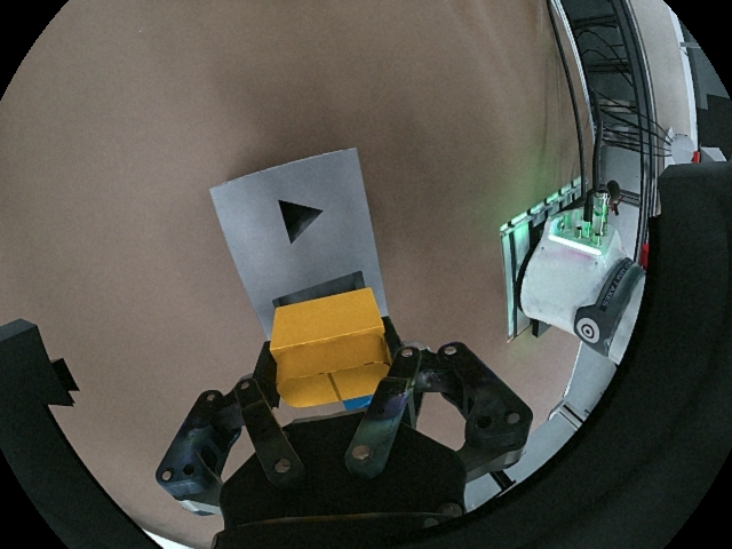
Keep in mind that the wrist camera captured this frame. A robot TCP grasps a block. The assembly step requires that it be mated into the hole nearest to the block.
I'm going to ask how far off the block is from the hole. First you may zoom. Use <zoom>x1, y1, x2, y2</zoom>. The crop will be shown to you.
<zoom>240, 220, 450, 430</zoom>
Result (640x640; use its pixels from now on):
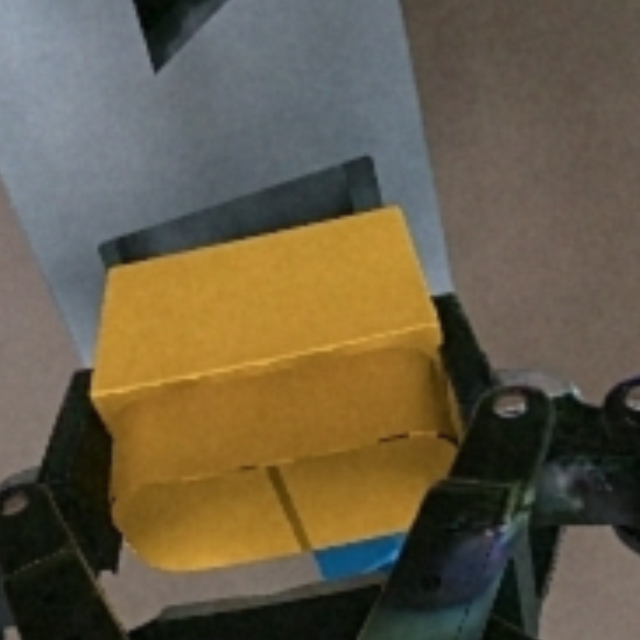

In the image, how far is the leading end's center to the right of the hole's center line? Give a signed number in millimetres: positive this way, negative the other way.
0

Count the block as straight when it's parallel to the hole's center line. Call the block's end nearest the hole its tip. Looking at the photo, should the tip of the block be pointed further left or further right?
It should be pointed further left.

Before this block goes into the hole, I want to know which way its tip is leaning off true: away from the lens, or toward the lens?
Toward the lens

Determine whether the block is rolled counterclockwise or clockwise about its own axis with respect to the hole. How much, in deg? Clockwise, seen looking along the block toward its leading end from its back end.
0°

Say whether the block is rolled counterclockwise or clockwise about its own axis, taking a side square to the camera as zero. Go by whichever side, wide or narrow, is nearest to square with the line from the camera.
counterclockwise
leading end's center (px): [268, 294]
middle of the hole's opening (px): [254, 261]
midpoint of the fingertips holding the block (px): [281, 364]
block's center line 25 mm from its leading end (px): [276, 377]
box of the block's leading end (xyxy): [107, 204, 419, 371]
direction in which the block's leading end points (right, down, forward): [-0.16, -0.52, 0.84]
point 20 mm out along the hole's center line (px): [274, 305]
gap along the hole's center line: 16 mm
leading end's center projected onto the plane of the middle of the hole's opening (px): [253, 260]
